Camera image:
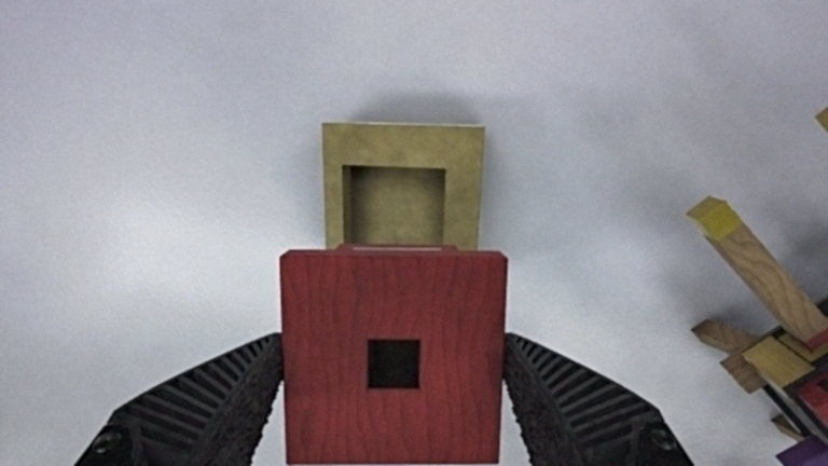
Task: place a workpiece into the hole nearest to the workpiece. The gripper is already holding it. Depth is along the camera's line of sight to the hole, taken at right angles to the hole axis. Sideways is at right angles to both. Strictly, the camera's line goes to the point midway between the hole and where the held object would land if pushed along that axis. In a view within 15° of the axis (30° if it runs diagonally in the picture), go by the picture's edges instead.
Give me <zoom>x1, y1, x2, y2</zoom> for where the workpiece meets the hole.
<zoom>260, 30, 640, 410</zoom>
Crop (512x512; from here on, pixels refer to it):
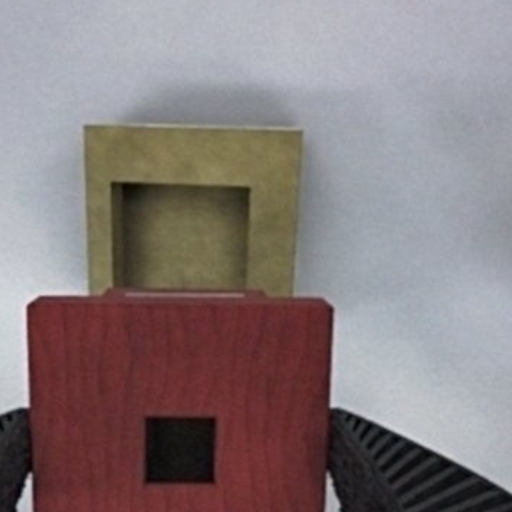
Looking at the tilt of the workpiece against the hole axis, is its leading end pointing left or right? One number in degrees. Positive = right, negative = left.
-4
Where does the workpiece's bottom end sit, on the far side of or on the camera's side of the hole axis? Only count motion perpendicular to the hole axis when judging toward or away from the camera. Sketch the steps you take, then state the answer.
Leading end at (184, 364), hole at (178, 253)
Gap along the axis ≈ 41.2 mm
Pushed straight in, it lands at (200, 324)
Its miss has a component of 52.2 px away from the camera
Scale that way ≈ 2.3 px/mm
Offset = 52.2 / 2.3 = 22.7 mm
Answer: far side
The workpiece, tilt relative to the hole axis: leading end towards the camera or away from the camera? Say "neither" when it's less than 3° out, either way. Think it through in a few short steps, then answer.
Leading end at (184, 364)
50 mm back along its center line: (181, 421)
If it were straight, that would be at (154, 441)
The difference has a component of 28.4 px towards the camera
At about 3.32 px/mm, that's 28.4 / 3.32 = 8.6 mm
Its tail end leans asin(8.6 / 50) = 10° that way, so its leading end points away from the camera
Answer: away
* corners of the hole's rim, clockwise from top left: (110, 181), (250, 186), (244, 322), (113, 314)
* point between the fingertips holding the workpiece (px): (182, 394)
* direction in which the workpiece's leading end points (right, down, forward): [-0.02, -0.14, 0.99]
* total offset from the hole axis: 31.4 mm
